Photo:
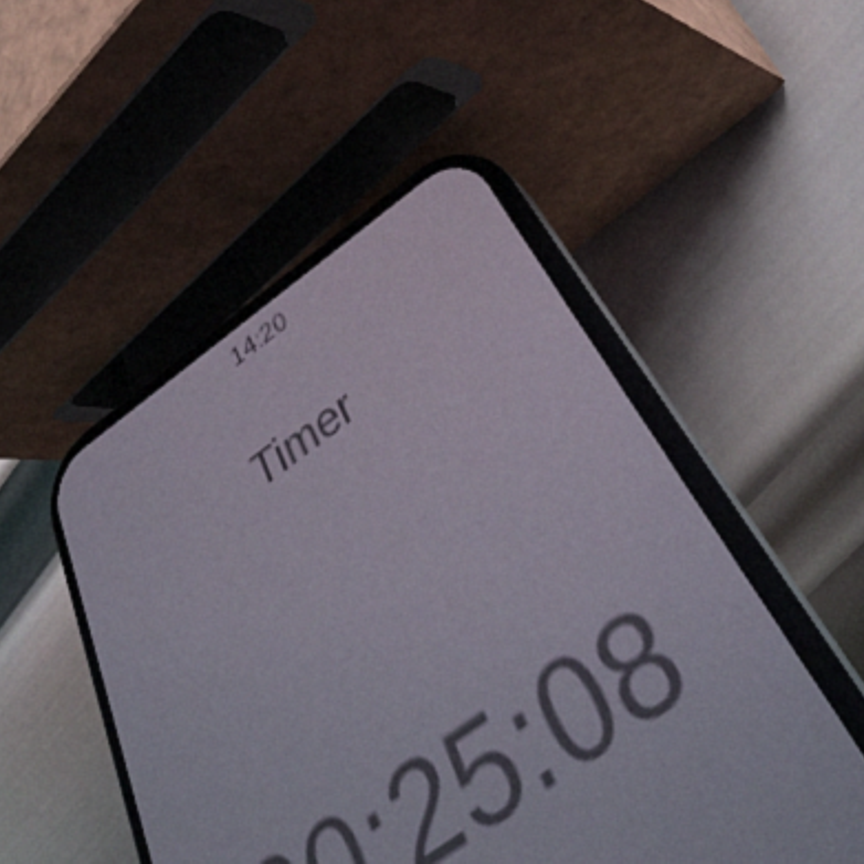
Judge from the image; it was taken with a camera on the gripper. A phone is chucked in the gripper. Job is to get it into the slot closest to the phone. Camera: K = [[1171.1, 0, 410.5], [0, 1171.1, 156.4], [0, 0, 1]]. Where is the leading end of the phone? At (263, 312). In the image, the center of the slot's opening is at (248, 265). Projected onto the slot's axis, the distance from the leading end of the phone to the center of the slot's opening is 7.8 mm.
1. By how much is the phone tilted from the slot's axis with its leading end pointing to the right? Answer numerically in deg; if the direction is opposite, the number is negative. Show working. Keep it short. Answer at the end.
Leading end at (263, 312)
50 mm back along its center line: (428, 681)
If it were straight, that would be at (388, 712)
The difference has a component of 45.9 px to the right
At about 9.77 px/mm, that's 45.9 / 9.77 = 4.7 mm
Its rear end leans asin(4.7 / 50) = 5° that way, so its leading end points to the left
=> -5
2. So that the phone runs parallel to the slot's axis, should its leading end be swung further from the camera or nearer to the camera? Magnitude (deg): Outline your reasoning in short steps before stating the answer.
If it were straight, the phone would be seen about 62° from end-on
It's seen about 56° from end-on
Its rear end leans 62 - 56 = 6° nearer to the camera, so its leading end points further from the camera
=> nearer, 6°
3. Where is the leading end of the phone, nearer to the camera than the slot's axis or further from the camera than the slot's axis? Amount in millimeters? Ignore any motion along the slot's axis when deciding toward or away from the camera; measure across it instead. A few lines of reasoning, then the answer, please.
Leading end at (263, 312), slot at (248, 265)
Gap along the axis ≈ 7.8 mm
Pushed straight in, it lands at (247, 262)
Its miss has a component of 3.2 px nearer to the camera
Scale that way ≈ 3.89 px/mm
Offset = 3.2 / 3.89 = 0.8 mm
=> nearer, 0.8 mm
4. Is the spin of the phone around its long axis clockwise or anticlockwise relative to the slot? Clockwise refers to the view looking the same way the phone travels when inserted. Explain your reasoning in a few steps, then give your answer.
Across its leading end, its midline runs from (78, 457) to (461, 157)
Matched to the slot, that would run from (132, 466) to (417, 131)
So it's rolled about 17° clockwise
=> clockwise
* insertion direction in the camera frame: [-0.33, -0.77, 0.55]
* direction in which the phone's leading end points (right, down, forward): [-0.41, -0.67, 0.61]
